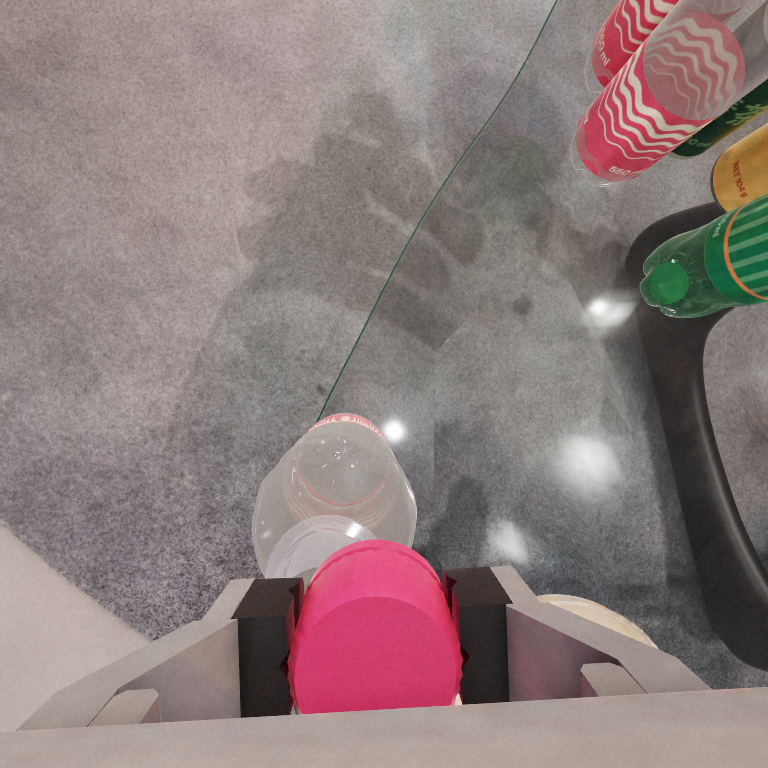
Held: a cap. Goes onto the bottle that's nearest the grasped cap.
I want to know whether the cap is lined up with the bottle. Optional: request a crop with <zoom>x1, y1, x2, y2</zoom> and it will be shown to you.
<zoom>140, 370, 520, 750</zoom>
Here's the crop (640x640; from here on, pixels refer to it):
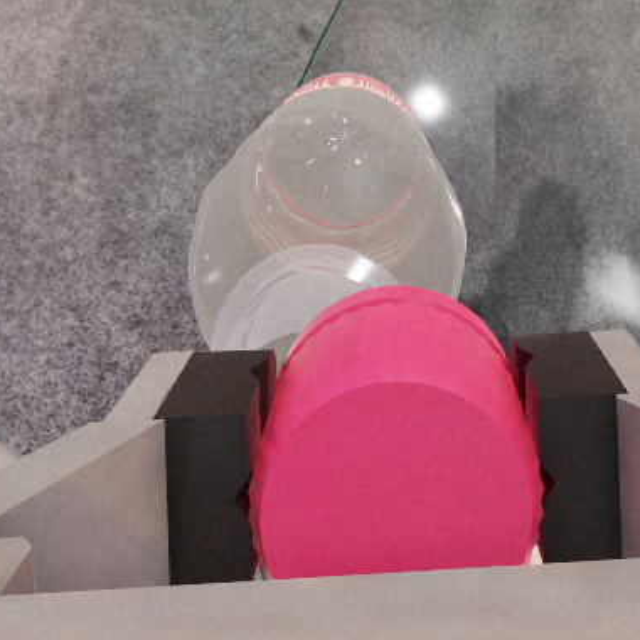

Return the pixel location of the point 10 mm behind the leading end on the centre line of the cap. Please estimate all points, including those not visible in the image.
(396, 456)

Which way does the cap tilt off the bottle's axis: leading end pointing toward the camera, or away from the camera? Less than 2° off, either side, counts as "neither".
neither

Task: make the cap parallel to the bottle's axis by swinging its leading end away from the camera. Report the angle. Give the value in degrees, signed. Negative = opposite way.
0.3

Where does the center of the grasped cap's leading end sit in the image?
(395, 406)

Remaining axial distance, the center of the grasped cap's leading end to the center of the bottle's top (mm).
4.6 mm

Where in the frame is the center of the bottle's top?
(307, 412)

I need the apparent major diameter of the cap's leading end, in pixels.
244 px

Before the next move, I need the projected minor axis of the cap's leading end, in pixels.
238 px

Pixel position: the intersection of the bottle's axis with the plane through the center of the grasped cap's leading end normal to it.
(304, 433)

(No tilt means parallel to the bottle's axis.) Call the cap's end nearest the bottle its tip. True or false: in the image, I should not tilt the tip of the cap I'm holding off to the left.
False

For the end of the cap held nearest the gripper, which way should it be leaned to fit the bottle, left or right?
right

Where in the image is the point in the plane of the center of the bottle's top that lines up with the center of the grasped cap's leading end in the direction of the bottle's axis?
(394, 387)

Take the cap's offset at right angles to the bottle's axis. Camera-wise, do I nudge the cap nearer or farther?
farther

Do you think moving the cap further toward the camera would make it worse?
Yes
